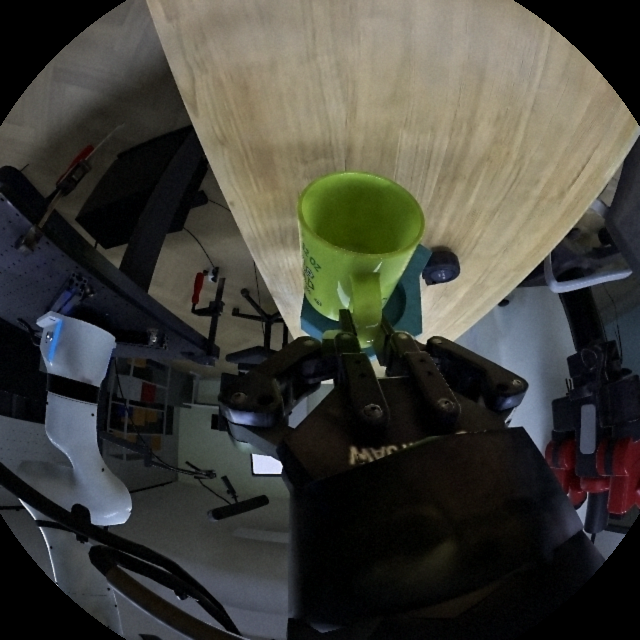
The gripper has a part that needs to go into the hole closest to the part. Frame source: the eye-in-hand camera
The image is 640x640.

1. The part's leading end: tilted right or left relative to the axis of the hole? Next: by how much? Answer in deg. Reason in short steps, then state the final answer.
Leading end at (347, 282)
50 mm back along its center line: (354, 249)
If it were straight, that would be at (355, 249)
The difference has a component of 1.2 px left
At about 1.27 px/mm, that's 1.2 / 1.27 = 0.9 mm
Its rear end leans asin(0.9 / 50) = 1° that way, so its leading end points right
Answer: right, 1°
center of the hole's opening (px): (365, 293)
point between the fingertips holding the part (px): (359, 323)
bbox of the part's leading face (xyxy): [302, 247, 389, 323]
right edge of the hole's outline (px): (405, 307)
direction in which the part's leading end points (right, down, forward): [-0.02, 0.39, 0.92]
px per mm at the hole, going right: 1.0
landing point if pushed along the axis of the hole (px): (344, 292)
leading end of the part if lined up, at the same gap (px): (369, 283)
